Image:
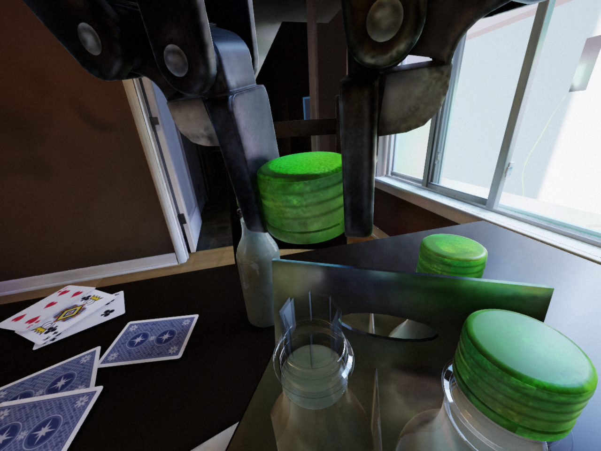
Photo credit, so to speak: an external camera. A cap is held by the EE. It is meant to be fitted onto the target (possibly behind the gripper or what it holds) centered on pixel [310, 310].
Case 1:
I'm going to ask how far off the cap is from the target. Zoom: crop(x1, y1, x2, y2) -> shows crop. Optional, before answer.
crop(190, 100, 440, 350)
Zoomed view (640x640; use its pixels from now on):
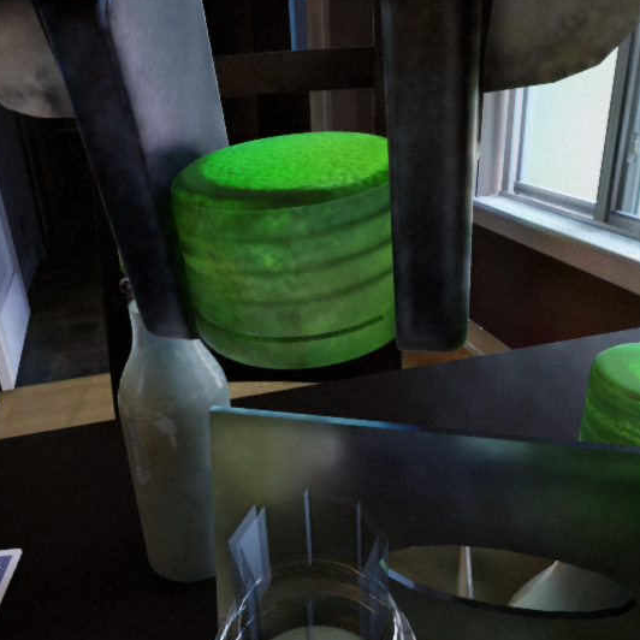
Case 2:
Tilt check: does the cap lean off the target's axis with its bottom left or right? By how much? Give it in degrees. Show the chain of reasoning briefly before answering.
Bottom at (305, 308)
10 mm back along its center line: (296, 229)
If it were straight, that would be at (301, 225)
The difference has a component of 5.2 px left
At about 9.01 px/mm, that's 5.2 / 9.01 = 0.6 mm
Its top leans asin(0.6 / 10) = 3° that way, so its bottom points right
So: 3 deg right
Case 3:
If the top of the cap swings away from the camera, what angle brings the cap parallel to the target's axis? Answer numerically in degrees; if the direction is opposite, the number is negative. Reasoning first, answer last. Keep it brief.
Bottom at (305, 308)
10 mm back along its center line: (296, 229)
If it were straight, that would be at (301, 225)
The difference has a component of 2.7 px closer to the camera
At about 2.27 px/mm, that's 2.7 / 2.27 = 1.2 mm
Its top leans asin(1.2 / 10) = 7° that way, so its bottom points farther from the camera
So: 7
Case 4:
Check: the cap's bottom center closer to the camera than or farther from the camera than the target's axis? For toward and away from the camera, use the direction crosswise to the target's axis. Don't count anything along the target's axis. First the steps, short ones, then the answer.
Bottom at (305, 308), target at (307, 539)
Gap along the axis ≈ 29.9 mm
Pushed straight on, it lands at (316, 509)
Its miss has a component of 30.5 px farther from the camera
Scale that way ≈ 5.26 px/mm
Offset = 30.5 / 5.26 = 5.8 mm
So: Farther
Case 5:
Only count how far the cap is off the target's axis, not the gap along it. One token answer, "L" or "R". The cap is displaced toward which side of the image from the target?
R
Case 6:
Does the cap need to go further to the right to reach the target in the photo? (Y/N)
N
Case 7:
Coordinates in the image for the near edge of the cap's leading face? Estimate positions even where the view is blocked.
(311, 370)
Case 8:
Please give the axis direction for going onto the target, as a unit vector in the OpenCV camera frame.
[0.07, 0.92, 0.39]
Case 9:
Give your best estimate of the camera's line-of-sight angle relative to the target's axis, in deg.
47
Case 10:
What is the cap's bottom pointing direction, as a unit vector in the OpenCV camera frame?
[0.12, 0.86, 0.50]
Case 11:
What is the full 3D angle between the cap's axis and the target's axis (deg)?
8
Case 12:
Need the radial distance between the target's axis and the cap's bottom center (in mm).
6.0
